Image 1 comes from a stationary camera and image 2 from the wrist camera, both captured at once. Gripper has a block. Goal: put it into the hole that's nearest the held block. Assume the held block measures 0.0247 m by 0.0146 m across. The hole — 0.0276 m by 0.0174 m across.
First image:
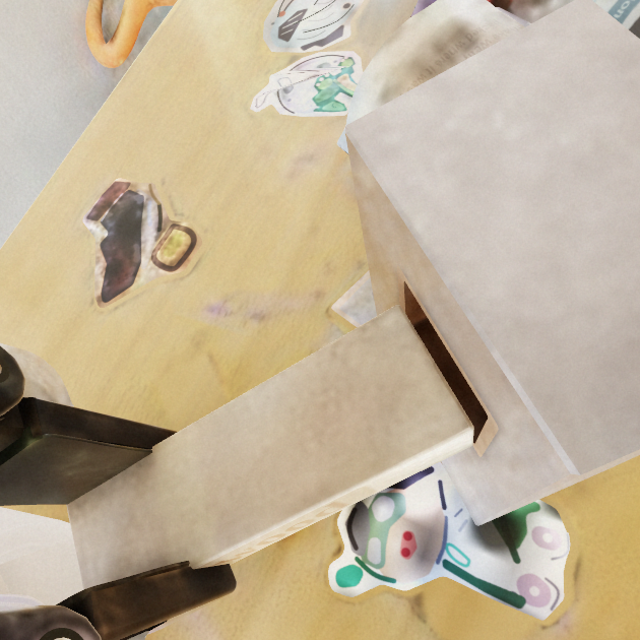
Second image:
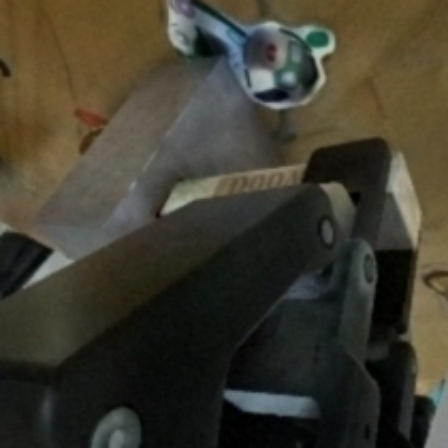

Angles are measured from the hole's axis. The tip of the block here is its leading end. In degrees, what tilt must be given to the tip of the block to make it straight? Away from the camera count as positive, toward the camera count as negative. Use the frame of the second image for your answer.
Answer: +3.8°

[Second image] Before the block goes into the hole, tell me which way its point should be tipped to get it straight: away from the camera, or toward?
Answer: Away

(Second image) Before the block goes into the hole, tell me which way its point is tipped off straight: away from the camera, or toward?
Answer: Toward

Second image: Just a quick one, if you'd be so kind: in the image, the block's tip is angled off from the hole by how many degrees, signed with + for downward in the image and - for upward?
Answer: +5.8°

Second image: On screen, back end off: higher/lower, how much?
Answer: Higher, 5.8°

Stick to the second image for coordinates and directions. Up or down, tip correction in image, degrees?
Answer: Up 5.8°

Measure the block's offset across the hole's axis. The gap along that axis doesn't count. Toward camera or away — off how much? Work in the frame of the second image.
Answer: 2 mm toward the camera.

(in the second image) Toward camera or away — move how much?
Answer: 2 mm away from the camera.

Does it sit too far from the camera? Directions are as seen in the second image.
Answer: No.
